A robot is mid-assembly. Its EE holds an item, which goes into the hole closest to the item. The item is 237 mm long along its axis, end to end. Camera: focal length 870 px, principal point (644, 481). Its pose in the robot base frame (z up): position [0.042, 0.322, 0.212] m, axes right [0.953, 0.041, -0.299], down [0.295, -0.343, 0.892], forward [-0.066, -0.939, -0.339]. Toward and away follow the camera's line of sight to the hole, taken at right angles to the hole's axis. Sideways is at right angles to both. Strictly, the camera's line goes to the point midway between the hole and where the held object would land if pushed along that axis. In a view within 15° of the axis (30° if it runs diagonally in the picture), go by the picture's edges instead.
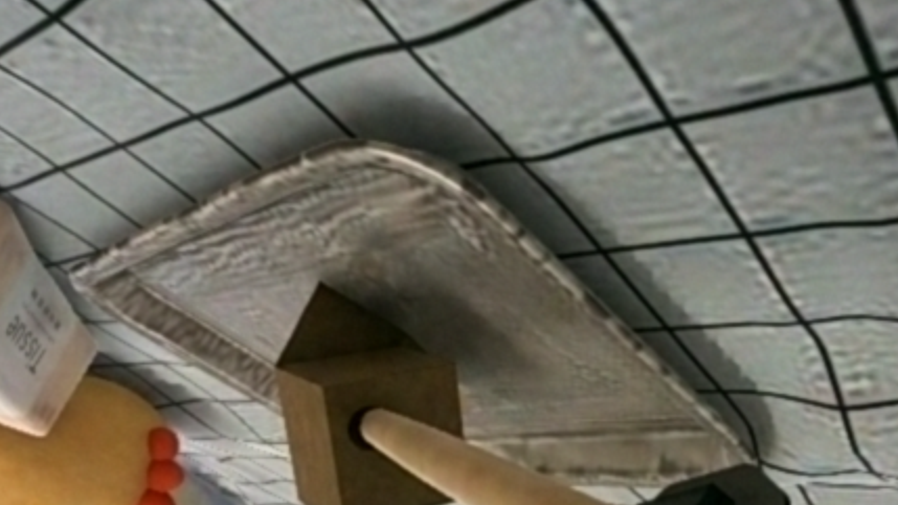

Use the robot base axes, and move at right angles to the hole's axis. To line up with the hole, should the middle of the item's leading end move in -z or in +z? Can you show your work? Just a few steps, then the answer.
Move down in the image ≈ 1.7 mm, along [-0.13, -0.26, 0.96]
Move away from the camera ≈ 0.0 mm, along [0.67, -0.73, -0.11]
z: 1.7 × 0.96 + 0.0 × -0.11 = 1.6 mm
So: +z
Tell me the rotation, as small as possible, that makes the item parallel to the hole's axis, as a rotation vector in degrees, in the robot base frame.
[1, 3, -9]
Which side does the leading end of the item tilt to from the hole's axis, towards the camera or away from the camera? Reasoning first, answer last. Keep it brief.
If it were straight, the item would be seen about 26° from end-on
It's seen about 17° from end-on
Its tail end leans 26 - 17 = 9° towards the camera, so its leading end points away from the camera
So: Away
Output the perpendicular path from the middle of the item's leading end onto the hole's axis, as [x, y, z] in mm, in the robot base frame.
[-0.2, -0.4, 1.6]
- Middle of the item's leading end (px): (378, 425)
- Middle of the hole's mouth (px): (370, 428)
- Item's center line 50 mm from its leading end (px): (426, 450)
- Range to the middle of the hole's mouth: 30.0 cm
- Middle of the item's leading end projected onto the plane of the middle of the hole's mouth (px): (373, 423)
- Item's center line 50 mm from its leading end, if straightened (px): (452, 459)
